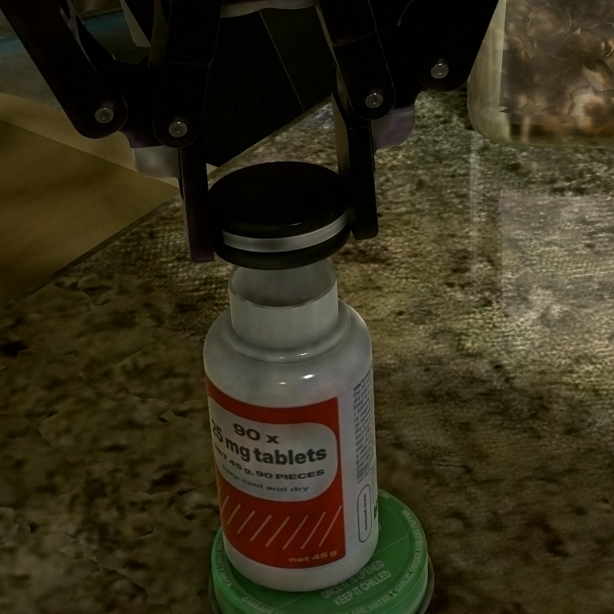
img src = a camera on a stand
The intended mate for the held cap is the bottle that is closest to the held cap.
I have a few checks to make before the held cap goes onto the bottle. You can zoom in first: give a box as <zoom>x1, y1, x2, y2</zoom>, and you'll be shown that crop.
<zoom>180, 140, 430, 390</zoom>
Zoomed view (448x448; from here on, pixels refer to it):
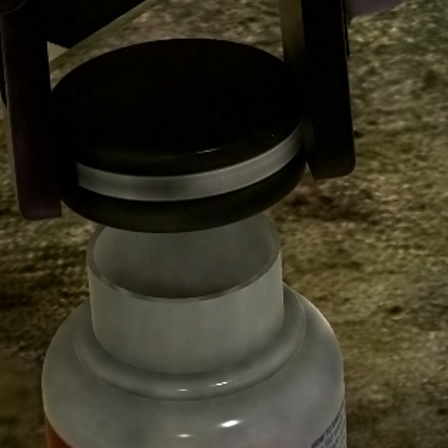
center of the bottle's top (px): [183, 246]
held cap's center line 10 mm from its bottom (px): [175, 115]
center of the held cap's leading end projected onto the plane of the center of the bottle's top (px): [187, 262]
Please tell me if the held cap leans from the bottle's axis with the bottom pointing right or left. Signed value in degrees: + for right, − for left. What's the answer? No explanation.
1
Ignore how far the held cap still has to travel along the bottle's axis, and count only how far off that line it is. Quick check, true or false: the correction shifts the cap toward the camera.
False
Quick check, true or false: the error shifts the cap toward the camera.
True
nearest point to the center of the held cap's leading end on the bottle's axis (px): [176, 157]
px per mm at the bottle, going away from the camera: 3.4
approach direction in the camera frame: [0.06, 0.82, 0.57]
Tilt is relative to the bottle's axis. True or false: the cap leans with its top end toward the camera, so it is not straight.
False
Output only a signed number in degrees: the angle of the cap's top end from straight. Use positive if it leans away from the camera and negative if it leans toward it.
4
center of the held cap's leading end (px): [180, 172]
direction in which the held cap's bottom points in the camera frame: [0.07, 0.86, 0.51]
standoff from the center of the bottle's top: 17.1 mm
